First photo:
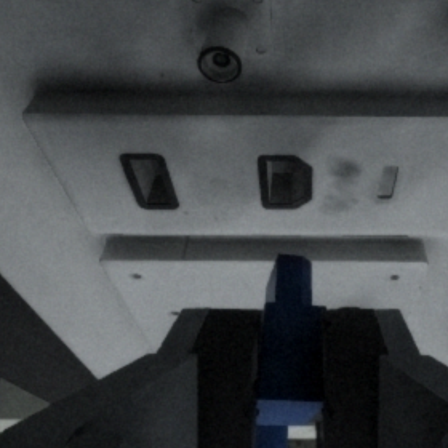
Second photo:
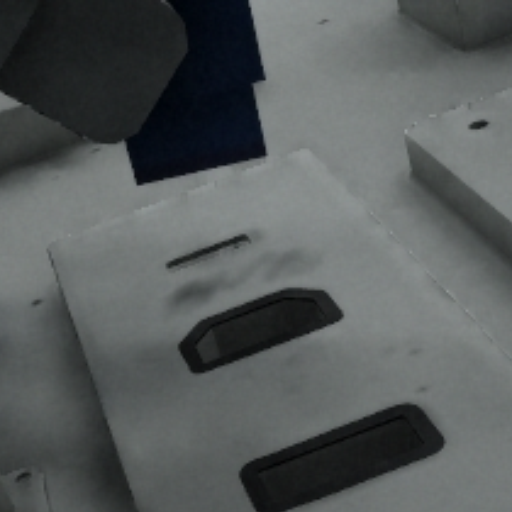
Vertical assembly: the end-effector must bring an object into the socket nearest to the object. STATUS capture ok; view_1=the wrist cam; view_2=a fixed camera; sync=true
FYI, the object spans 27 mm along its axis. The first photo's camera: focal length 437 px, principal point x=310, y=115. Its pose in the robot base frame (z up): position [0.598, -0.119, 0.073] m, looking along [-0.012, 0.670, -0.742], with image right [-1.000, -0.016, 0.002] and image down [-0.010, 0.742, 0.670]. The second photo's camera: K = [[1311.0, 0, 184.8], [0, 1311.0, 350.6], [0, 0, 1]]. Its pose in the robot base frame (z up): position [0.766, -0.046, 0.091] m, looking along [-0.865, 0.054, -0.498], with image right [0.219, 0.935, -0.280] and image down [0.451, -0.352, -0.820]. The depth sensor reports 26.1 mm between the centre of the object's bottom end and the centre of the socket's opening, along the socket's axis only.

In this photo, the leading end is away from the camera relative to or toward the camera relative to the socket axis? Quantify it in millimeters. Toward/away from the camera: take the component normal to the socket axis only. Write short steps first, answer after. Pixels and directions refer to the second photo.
The second photo: leading end at x=200, y=160, socket at x=256, y=325
The first photo: leading end at x=288, y=273, socket at x=285, y=183
Let g be the gap along the axis, d the offset away from the second photo's camera, and s the offset to the right in the second photo
s ≈ -0.6 mm
In the second photo it looks 23.5 mm out along the axis: 0.87 g + 0.5 d = 23.5
In the first photo it looks 1.7 mm across the axis (right is positive): 1.0 d - 0.07 s = 1.7
Solving: g = 26.1 mm, d = 1.7 mm
Answer: away, 1.7 mm

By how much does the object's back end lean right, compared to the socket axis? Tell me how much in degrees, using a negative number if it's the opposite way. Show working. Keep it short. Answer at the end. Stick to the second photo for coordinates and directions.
Leading end at x=200, y=160
10 mm back along its center line: x=184, y=90
If it were straight, that would be at x=180, y=92
The difference has a component of 4.5 px right
At about 7.64 px/mm, that's 4.5 / 7.64 = 0.6 mm
Its back end leans asin(0.6 / 10) = 3° that way, so its leading end points left
Answer: 3

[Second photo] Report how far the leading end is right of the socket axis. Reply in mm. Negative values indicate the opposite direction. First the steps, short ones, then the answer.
Leading end at x=200, y=160, socket at x=256, y=325
Gap along the axis ≈ 26.1 mm
Pushed straight in, it lands at x=250, y=321
Its miss has a component of 4.2 px left
Scale that way ≈ 6.94 px/mm
Offset = 4.2 / 6.94 = 0.6 mm
Answer: -0.6

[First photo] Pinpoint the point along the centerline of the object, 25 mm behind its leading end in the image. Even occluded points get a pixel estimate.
x=284, y=402

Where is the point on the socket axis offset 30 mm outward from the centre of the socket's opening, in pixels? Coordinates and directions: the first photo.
x=280, y=290

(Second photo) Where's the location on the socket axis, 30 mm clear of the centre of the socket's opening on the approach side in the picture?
x=198, y=137

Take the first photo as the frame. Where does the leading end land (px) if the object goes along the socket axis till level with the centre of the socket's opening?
x=292, y=182

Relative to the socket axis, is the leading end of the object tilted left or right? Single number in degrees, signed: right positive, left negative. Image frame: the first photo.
0
